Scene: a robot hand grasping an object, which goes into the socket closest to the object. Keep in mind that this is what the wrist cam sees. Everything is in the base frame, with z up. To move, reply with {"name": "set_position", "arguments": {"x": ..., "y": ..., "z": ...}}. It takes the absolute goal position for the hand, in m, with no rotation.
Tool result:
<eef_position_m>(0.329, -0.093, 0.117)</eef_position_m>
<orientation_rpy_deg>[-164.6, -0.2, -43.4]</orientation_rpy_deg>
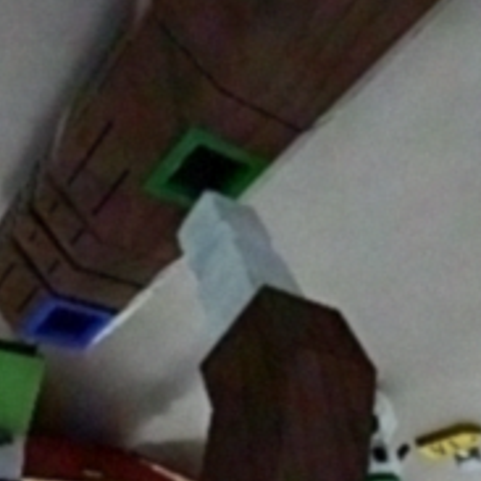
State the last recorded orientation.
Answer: [-164.6, -0.2, -43.4]
